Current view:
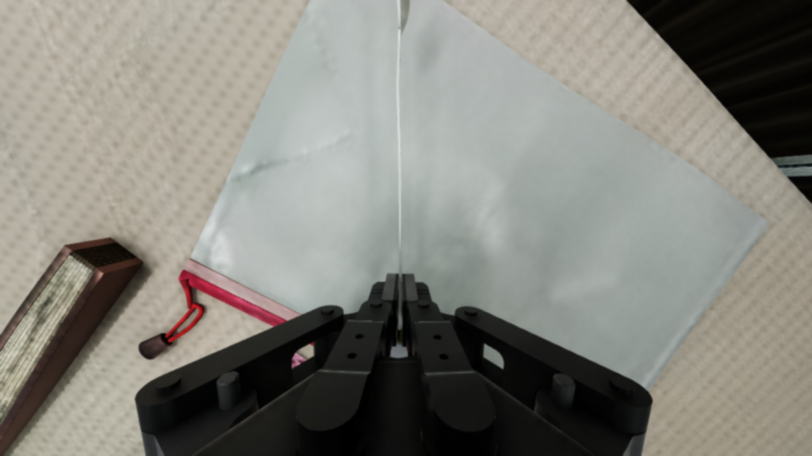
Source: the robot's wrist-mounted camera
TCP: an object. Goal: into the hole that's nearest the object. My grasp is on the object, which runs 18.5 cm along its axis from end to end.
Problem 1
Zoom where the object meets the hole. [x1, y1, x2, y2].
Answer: [350, 260, 470, 380]
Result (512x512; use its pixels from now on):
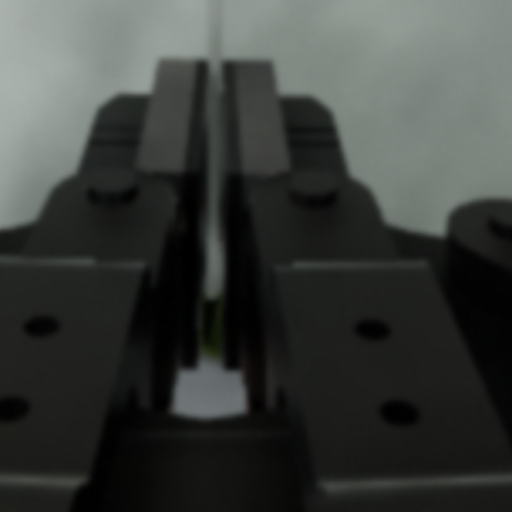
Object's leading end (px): (212, 294)
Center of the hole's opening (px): (210, 320)
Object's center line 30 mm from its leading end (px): (212, 83)
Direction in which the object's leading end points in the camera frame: [0.00, 0.99, 0.16]
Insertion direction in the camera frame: [-0.26, 0.96, 0.13]
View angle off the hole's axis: 62 degrees
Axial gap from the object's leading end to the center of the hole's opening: 0.0024 m
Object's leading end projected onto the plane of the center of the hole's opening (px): (207, 310)
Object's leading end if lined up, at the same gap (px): (214, 304)
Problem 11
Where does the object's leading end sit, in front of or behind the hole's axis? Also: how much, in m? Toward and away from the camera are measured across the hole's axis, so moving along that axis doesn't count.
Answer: Behind, 0.0024 m
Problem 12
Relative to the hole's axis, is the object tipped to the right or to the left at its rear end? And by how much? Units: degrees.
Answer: Left, 14 degrees
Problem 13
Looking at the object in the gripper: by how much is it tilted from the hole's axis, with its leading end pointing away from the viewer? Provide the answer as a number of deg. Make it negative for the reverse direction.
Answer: 4
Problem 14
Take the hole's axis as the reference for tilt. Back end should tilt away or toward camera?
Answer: away
